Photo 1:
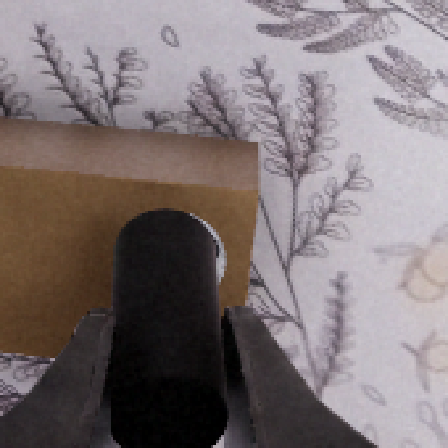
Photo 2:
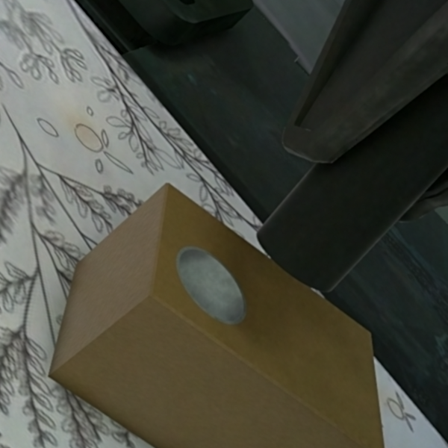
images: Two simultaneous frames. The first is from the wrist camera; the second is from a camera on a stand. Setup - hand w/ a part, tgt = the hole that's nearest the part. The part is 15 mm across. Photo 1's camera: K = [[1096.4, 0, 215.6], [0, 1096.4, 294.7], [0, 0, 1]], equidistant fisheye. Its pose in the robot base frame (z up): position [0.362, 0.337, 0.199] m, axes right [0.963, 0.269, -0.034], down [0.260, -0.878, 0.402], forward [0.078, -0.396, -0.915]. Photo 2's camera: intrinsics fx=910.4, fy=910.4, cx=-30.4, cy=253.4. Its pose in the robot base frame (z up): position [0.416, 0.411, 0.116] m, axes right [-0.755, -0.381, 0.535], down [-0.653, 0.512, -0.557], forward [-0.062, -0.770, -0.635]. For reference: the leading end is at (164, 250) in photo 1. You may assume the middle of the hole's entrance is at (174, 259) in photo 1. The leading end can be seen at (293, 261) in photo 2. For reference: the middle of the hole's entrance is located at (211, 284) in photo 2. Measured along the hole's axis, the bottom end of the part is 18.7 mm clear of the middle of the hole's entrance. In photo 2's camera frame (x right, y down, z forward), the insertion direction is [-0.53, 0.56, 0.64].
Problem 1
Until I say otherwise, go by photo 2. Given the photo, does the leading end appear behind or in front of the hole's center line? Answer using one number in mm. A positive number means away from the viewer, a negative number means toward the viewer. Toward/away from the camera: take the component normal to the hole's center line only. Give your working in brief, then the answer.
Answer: Photo 2: leading end at (293, 261), hole at (211, 284)
Photo 1: leading end at (164, 250), hole at (174, 259)
Let g be the gap along the axis, d the offset away from photo 2's camera, and s the offset downward in photo 2
s ≈ 5.1 mm
In photo 2 it looks 12.6 mm out along the axis: 0.87 g + 0.49 d - 0.01 s = 12.6
In photo 1 it looks -1.1 mm out along the axis: 0.38 g + 0.84 d - 0.38 s = -1.1
Solving: g = 18.8 mm, d = -7.5 mm
Final answer: -7.5
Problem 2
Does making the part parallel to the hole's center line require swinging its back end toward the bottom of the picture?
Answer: yes
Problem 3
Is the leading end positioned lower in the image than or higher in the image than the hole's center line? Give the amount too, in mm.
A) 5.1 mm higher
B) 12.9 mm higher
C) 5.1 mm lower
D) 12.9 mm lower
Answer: C
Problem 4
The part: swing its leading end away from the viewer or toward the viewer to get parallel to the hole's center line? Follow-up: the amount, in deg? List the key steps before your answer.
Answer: If it were straight, the part would be seen about 65° from end-on
It's seen about 74° from end-on
Its back end leans 74 - 65 = 9° away from the viewer, so its leading end points toward the viewer
Final answer: 9 degrees away
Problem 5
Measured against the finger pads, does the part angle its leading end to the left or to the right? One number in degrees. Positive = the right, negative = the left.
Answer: 1
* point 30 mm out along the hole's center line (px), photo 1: (159, 339)
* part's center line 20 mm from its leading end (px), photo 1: (165, 337)
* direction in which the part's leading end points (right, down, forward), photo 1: [-0.04, -0.61, 0.79]
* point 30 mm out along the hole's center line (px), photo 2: (340, 186)
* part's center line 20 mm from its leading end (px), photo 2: (378, 166)
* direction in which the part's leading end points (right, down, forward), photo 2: [-0.49, 0.74, 0.47]
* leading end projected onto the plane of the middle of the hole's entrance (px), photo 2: (213, 319)
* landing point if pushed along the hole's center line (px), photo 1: (173, 209)
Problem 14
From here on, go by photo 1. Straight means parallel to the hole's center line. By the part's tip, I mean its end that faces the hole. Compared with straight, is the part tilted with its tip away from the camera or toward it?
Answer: It's tilted with its tip toward the camera.
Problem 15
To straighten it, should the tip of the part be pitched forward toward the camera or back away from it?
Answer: The tip should be pitched back away from the camera.
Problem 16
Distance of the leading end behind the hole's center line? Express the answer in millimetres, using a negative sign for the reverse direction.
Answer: -8.8
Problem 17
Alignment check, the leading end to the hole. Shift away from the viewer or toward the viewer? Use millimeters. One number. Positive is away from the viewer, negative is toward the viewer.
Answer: 8.8
